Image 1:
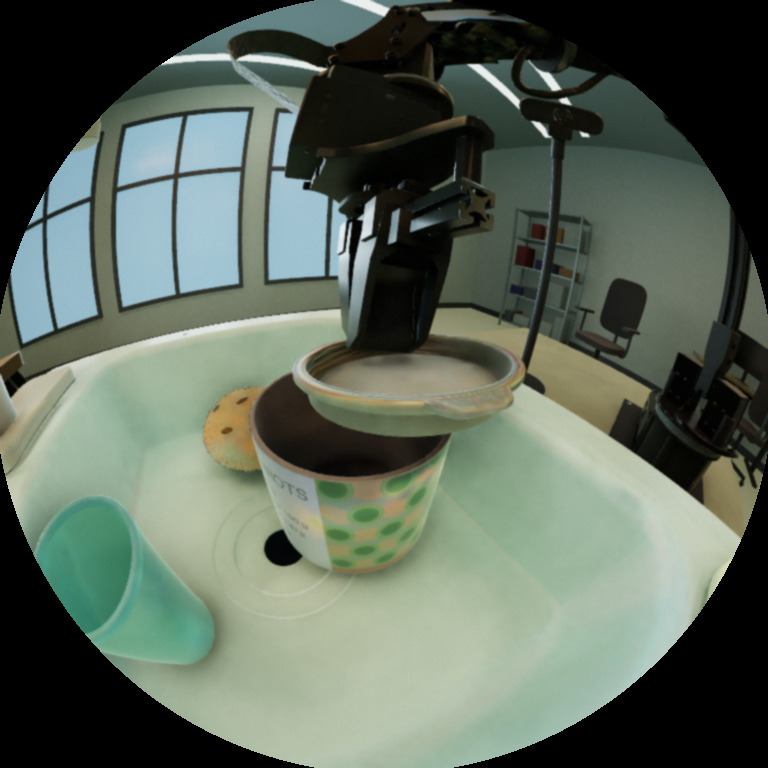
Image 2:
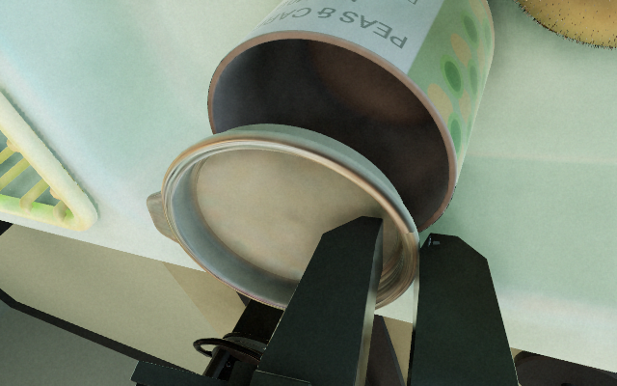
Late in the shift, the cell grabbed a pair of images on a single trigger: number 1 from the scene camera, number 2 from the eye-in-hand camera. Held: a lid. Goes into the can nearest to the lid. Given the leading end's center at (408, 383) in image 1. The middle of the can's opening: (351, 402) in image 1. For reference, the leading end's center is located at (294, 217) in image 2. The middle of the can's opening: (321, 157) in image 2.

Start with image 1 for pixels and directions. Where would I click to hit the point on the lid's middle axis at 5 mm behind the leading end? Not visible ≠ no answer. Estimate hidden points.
(408, 367)
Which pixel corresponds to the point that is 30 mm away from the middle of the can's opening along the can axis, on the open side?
(354, 305)
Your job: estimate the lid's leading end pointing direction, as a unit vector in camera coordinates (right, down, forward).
[0.04, 0.93, 0.36]
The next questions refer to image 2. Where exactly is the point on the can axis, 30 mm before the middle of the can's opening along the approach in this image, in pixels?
(262, 254)
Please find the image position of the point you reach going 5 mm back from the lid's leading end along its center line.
(288, 231)
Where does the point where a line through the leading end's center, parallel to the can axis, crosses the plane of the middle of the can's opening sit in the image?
(306, 196)
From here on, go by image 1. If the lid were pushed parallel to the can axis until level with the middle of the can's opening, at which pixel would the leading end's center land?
(406, 405)
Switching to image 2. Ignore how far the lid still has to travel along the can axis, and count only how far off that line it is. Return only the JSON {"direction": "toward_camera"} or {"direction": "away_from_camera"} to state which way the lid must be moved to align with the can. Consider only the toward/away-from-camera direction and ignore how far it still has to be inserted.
{"direction": "toward_camera"}
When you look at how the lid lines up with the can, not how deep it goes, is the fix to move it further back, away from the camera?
No
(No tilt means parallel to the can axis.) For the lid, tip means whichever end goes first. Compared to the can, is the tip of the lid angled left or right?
Left.
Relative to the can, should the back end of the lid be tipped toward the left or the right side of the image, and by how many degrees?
Toward the left side, 7 degrees
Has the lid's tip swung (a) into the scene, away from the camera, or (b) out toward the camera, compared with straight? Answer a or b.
a
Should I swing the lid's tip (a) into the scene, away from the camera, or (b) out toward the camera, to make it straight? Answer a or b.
b
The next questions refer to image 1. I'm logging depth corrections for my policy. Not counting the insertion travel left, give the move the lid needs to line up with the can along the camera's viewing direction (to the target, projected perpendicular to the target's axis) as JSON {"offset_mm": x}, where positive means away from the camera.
{"offset_mm": -0.8}
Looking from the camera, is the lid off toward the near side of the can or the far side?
Far side
